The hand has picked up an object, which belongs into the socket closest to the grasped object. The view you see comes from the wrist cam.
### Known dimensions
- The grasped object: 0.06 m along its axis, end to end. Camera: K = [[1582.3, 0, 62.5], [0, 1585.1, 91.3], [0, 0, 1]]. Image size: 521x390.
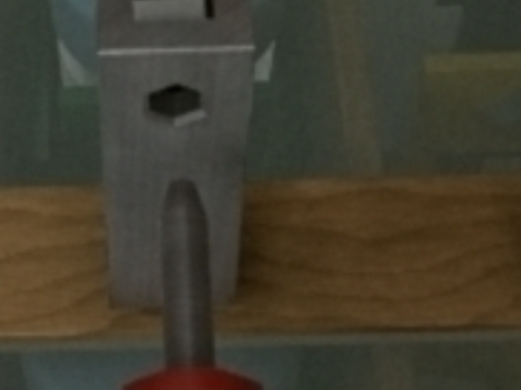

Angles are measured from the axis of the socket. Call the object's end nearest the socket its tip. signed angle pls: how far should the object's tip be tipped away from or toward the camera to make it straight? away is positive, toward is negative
+5.1°
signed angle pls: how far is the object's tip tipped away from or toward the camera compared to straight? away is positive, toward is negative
-5.1°
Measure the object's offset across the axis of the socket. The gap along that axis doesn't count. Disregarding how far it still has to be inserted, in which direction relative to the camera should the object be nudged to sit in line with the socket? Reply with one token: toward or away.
away
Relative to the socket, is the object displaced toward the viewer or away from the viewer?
Toward the viewer
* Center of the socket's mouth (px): x=175, y=105
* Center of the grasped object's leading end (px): x=181, y=183
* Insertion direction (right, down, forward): [0.00, -0.81, 0.59]
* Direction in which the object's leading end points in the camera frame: [0.00, -0.86, 0.51]
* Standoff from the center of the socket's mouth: 15.5 mm
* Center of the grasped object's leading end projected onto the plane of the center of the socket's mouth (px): x=176, y=82
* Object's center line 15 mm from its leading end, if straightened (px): x=187, y=291
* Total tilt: 5.1°
